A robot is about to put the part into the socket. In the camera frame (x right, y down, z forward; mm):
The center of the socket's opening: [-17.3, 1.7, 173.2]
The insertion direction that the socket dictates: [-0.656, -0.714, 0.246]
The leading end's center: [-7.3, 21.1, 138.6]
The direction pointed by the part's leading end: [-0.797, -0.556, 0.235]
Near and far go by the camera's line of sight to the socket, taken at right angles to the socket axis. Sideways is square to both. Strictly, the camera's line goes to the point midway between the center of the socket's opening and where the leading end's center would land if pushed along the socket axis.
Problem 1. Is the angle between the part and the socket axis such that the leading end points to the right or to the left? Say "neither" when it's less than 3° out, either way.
left

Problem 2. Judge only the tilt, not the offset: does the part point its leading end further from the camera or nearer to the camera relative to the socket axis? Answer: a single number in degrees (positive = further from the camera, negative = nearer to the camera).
1

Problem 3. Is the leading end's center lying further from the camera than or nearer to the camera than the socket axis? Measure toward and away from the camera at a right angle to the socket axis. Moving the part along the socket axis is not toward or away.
nearer

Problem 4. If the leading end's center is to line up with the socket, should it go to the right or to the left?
right
